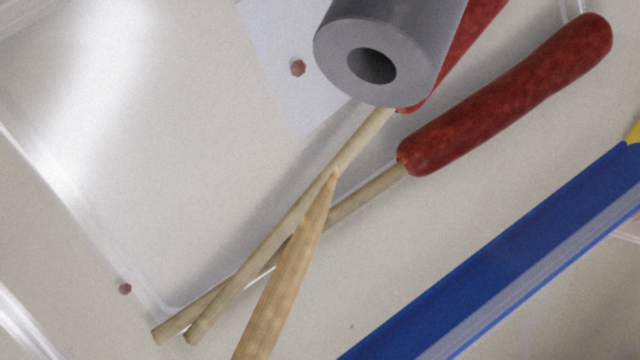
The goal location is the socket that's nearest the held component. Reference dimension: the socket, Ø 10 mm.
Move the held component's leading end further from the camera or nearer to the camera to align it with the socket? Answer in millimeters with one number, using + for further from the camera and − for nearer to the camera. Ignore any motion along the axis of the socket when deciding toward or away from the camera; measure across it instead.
4.6
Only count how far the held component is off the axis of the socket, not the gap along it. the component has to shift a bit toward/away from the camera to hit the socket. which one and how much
away, 4.6 mm
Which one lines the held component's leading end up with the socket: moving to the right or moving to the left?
left
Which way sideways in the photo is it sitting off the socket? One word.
right
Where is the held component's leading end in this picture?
[339, 164]
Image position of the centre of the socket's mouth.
[371, 66]
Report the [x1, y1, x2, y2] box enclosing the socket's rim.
[346, 47, 396, 84]
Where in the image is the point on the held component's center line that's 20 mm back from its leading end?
[292, 267]
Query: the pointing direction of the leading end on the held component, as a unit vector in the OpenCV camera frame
[0.38, -0.80, 0.46]
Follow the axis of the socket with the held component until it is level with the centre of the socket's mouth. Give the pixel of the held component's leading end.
[388, 57]
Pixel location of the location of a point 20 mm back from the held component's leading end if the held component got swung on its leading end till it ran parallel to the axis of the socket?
[292, 267]
